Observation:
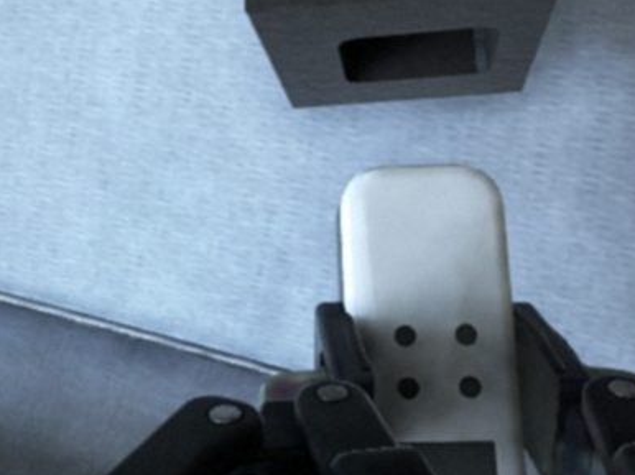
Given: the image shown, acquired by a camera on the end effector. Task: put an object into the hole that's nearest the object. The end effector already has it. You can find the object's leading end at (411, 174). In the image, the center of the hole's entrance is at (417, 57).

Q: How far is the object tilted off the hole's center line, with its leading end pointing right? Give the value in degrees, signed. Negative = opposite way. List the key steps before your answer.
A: Leading end at (411, 174)
50 mm back along its center line: (426, 405)
If it were straight, that would be at (425, 405)
The difference has a component of 1.4 px right
At about 4.85 px/mm, that's 1.4 / 4.85 = 0.3 mm
Its back end leans asin(0.3 / 50) = 0° that way
Answer: 0
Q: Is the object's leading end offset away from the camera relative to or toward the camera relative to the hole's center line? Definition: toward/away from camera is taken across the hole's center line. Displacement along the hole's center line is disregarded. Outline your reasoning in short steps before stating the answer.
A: Leading end at (411, 174), hole at (417, 57)
Gap along the axis ≈ 27.5 mm
Pushed straight in, it lands at (404, 60)
Its miss has a component of 2.5 px away from the camera
Scale that way ≈ 1.61 px/mm
Offset = 2.5 / 1.61 = 1.6 mm
Answer: away
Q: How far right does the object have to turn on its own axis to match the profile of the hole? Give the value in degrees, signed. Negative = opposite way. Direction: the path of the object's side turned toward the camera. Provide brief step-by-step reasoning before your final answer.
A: Across its leading end, its midline runs from (354, 176) to (468, 173)
Matched to the hole, that would run from (354, 178) to (470, 171)
So it's rolled about 10° right
Answer: -10
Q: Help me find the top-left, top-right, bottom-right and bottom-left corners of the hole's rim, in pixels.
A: (335, 39), (502, 25), (490, 72), (346, 84)
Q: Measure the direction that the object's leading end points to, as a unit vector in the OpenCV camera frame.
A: [-0.02, -0.98, 0.22]
